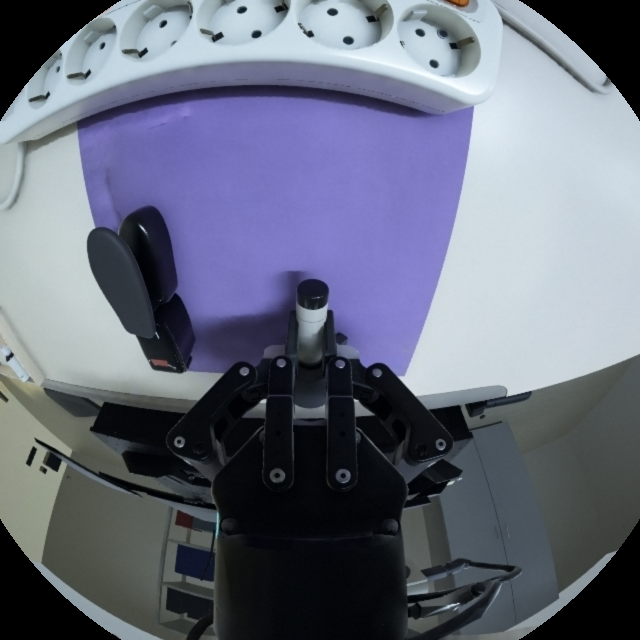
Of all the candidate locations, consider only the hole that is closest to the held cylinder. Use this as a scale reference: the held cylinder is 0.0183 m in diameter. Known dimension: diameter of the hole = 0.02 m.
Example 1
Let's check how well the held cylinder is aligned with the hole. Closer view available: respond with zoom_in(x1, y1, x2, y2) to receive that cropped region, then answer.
zoom_in(270, 290, 400, 420)
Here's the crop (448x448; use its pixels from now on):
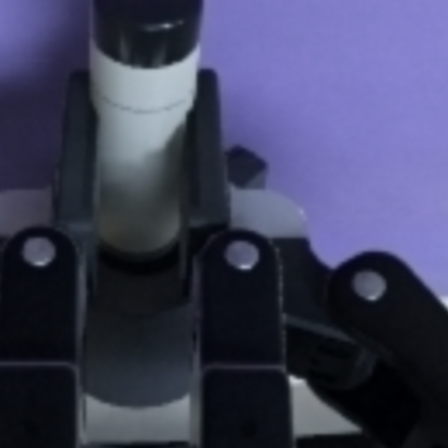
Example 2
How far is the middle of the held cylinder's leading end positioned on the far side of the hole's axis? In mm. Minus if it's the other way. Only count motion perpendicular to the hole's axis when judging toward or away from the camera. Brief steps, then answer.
Leading end at (136, 227), hole at (139, 238)
Gap along the axis ≈ 0.9 mm
Pushed straight in, it lands at (136, 230)
Its miss has a component of 8.1 px further from the camera
Scale that way ≈ 3.57 px/mm
Offset = 8.1 / 3.57 = 2.3 mm
So: 2.3
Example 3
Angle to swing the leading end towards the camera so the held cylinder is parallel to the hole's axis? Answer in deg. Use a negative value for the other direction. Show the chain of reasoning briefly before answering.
If it were straight, the held cylinder would be seen about 43° from end-on
It's seen about 38° from end-on
Its rear end leans 43 - 38 = 5° nearer to the camera, so its leading end points further from the camera
So: 5
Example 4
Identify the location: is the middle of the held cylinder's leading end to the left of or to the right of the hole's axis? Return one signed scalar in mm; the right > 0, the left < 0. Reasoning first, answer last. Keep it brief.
Leading end at (136, 227), hole at (139, 238)
Gap along the axis ≈ 0.9 mm
Pushed straight in, it lands at (136, 230)
Its miss has a component of 3.6 px to the left
Scale that way ≈ 4.88 px/mm
Offset = 3.6 / 4.88 = 0.7 mm
So: -0.7
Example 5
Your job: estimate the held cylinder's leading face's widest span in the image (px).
89 px
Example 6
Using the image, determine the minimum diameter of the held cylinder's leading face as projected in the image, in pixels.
69 px
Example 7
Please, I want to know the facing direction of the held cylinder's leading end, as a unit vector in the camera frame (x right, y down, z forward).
[-0.06, 0.72, 0.69]
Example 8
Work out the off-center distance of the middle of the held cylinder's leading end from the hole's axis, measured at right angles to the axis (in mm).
2.4 mm
